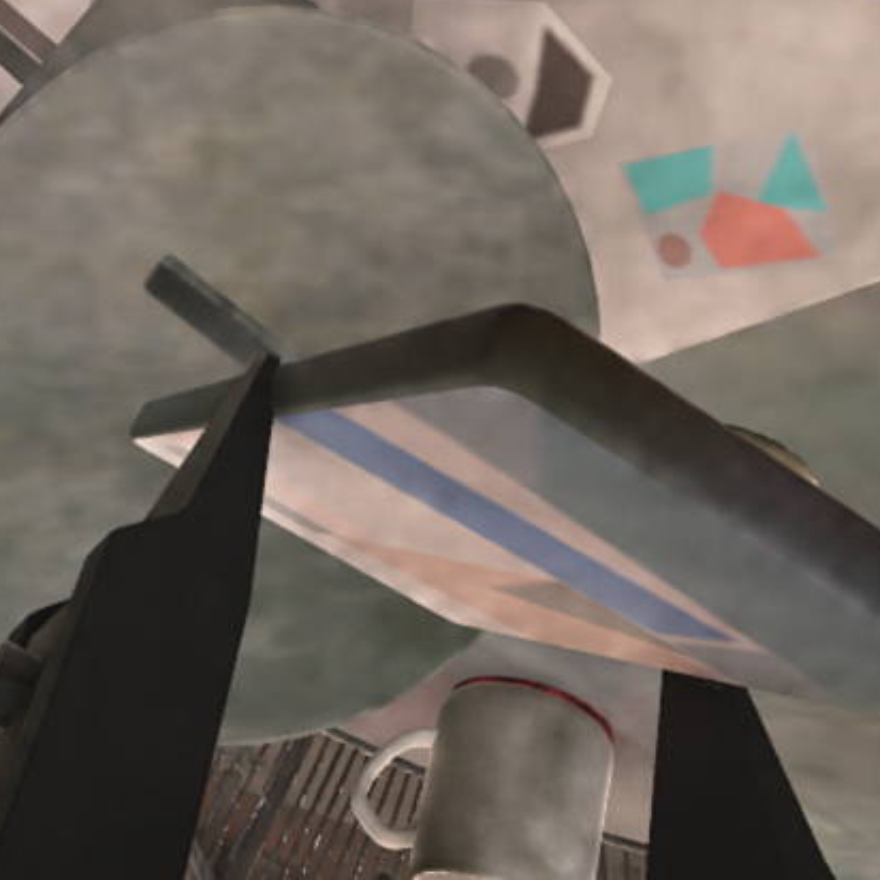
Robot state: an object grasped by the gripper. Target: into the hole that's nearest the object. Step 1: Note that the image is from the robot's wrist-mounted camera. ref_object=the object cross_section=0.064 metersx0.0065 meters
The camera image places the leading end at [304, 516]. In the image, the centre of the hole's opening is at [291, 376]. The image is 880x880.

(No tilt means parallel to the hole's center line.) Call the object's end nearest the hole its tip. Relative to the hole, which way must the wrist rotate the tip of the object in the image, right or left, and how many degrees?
Right, 3.2 degrees
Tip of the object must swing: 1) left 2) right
2
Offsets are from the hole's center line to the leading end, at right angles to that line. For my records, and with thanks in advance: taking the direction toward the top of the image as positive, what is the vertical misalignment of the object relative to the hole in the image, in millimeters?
-17 mm
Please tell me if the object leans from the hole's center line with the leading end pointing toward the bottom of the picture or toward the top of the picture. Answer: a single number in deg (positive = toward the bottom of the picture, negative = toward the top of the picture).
14.5
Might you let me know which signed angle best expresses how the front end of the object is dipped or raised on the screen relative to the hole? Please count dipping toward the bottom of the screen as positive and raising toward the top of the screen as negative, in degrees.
+14.5°
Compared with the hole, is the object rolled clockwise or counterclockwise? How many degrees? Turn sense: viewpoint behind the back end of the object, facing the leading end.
5.6 degrees counterclockwise
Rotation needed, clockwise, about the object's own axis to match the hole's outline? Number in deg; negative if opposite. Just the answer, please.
5.6
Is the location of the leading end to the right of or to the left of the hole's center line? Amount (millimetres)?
7 mm left
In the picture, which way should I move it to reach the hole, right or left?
right
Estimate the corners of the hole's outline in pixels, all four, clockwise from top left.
[167, 250], [427, 457], [404, 490], [139, 286]
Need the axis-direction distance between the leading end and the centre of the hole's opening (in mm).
28
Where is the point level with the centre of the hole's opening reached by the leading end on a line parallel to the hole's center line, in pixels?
[253, 471]
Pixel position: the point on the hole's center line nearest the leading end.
[347, 406]
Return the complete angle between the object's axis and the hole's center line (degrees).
14.8
